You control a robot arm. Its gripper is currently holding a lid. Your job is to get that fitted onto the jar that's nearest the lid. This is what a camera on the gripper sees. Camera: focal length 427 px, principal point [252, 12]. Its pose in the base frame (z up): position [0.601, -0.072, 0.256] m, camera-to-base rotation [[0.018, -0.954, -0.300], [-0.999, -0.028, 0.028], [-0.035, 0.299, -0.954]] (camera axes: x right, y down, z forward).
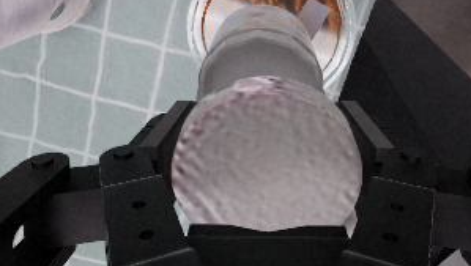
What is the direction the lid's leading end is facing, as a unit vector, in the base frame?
[-0.01, 0.01, -1.00]

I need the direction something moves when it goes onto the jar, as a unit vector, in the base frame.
[0.00, 0.00, -1.00]

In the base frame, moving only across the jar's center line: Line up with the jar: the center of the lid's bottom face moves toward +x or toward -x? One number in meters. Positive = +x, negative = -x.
0.0027

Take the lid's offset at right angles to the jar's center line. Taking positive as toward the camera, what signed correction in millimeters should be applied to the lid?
+2.7 mm

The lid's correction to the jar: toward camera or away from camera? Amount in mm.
Toward camera, 2.7 mm.

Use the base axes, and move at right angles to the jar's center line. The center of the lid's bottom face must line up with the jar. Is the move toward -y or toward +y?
+y

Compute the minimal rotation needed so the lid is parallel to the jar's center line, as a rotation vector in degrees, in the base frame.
[-1, -1, 0]

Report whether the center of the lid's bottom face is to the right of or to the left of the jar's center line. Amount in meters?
right, 0.0024 m

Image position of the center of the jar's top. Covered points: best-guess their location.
[260, 97]

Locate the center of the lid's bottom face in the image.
[265, 156]

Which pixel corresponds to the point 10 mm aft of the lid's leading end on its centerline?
[266, 178]

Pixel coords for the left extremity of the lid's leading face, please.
[177, 154]

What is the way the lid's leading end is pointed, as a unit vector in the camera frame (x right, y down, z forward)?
[0.03, -0.29, 0.96]

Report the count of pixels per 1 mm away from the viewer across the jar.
2.4

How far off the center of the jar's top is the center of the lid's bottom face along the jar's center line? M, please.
0.0320 m

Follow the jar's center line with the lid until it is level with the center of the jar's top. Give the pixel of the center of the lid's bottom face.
[266, 104]
